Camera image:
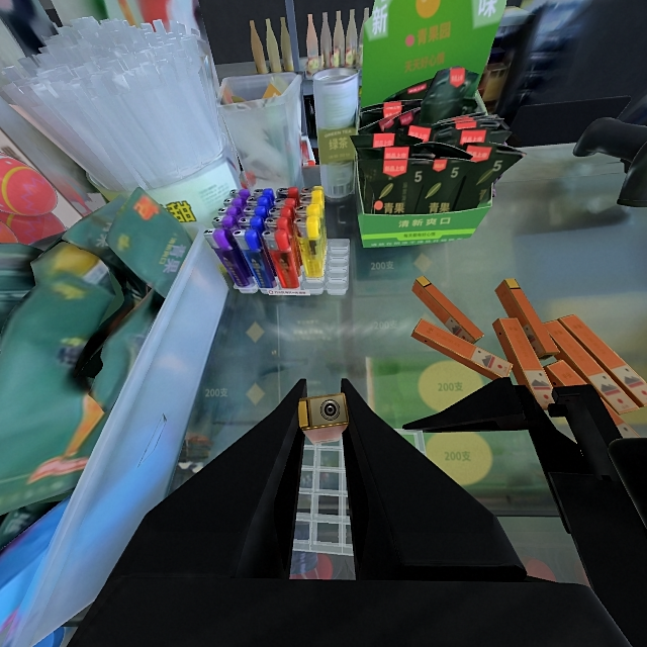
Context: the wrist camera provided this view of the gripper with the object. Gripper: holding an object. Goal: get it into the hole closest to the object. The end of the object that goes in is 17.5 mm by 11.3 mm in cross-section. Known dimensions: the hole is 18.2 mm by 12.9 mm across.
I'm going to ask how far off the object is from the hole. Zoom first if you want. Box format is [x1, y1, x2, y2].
[280, 370, 390, 480]
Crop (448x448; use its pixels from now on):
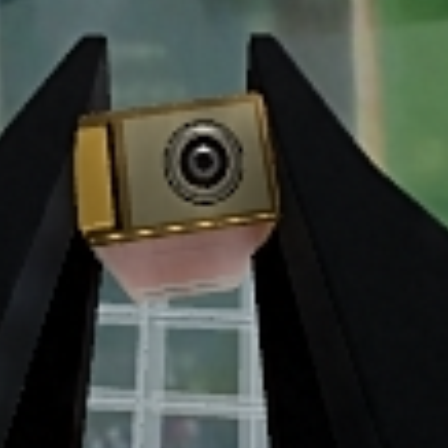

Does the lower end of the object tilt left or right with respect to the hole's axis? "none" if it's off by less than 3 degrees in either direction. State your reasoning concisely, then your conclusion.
Lower end at (182, 258)
50 mm back along its center line: (179, 214)
If it were straight, that would be at (153, 211)
The difference has a component of 26.5 px right
At about 8.39 px/mm, that's 26.5 / 8.39 = 3.2 mm
Its tail end leans asin(3.2 / 50) = 4° that way, so its lower end points left
So: left

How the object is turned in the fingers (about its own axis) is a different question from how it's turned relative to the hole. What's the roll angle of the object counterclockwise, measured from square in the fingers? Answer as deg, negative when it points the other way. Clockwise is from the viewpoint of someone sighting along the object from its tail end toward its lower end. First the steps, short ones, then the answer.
Across its lower end, its midline runs from (129, 265) to (234, 250)
Square in the fingers, that would run from (129, 257) to (235, 258)
So it's rolled about 8° counterclockwise
So: 8

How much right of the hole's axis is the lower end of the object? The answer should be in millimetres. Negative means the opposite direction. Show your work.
Lower end at (182, 258), hole at (200, 271)
Gap along the axis ≈ 20.1 mm
Pushed straight in, it lands at (189, 270)
Its miss has a component of 11.4 px left
Scale that way ≈ 5.44 px/mm
Offset = 11.4 / 5.44 = 2.1 mm
So: -2.1

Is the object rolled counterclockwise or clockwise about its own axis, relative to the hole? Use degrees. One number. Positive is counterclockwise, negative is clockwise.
9

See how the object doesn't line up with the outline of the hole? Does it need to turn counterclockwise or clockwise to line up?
clockwise

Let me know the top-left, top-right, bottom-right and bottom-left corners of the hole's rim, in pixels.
(153, 231), (250, 234), (251, 313), (150, 310)

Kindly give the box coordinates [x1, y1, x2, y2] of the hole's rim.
[150, 231, 251, 313]

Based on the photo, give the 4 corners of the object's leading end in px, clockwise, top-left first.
(126, 228), (228, 214), (239, 288), (133, 304)

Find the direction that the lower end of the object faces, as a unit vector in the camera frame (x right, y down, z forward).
[0.01, 0.52, 0.86]
